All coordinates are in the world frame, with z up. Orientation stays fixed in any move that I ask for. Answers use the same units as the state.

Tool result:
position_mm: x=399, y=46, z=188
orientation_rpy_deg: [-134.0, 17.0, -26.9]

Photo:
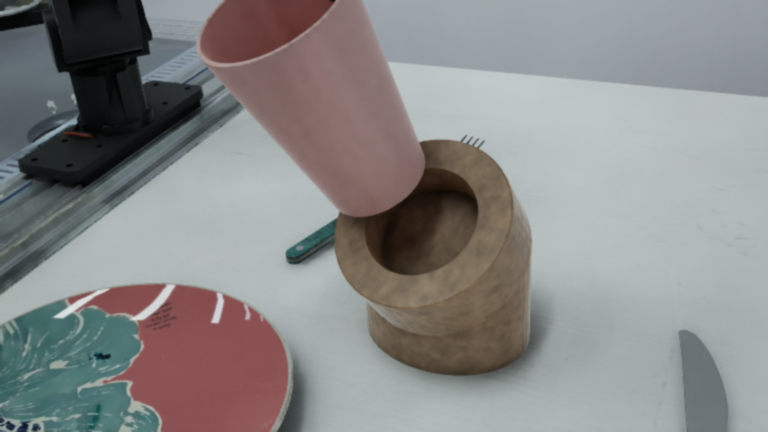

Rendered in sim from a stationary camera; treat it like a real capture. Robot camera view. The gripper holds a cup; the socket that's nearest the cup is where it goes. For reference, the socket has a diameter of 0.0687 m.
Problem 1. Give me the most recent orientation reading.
[-134.0, 17.0, -26.9]
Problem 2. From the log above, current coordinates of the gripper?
x=399, y=46, z=188
